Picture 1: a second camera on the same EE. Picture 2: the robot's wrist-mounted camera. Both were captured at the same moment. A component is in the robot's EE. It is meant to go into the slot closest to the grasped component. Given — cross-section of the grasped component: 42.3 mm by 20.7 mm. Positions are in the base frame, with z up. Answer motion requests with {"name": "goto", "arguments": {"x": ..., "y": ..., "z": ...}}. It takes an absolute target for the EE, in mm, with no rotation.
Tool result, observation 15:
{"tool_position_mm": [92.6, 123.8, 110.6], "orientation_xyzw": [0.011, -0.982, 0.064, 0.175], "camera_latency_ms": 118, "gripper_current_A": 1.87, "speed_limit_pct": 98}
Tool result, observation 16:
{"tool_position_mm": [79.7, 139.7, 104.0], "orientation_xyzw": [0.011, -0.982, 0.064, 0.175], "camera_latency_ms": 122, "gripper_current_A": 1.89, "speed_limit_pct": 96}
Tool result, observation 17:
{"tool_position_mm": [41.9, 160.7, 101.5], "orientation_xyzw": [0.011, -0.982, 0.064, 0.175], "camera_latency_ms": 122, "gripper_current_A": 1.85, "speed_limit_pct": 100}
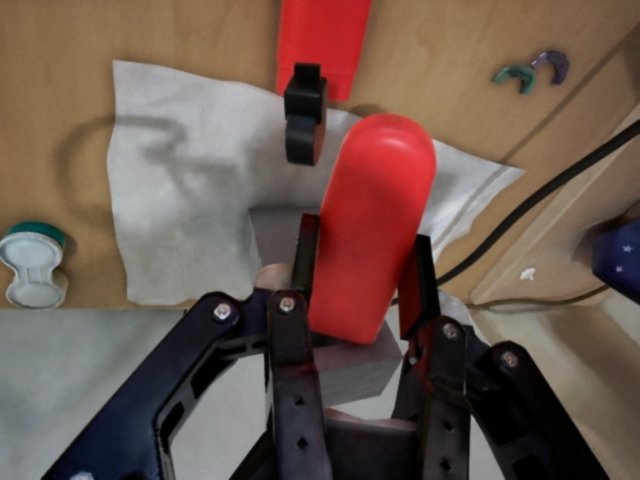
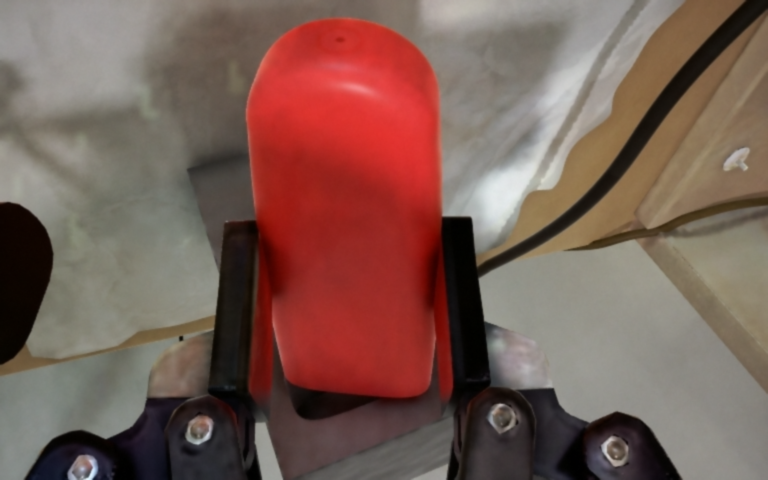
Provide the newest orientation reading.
[0.011, -0.982, 0.064, 0.175]
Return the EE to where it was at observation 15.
{"name": "goto", "arguments": {"x": 92.6, "y": 123.8, "z": 110.6}}
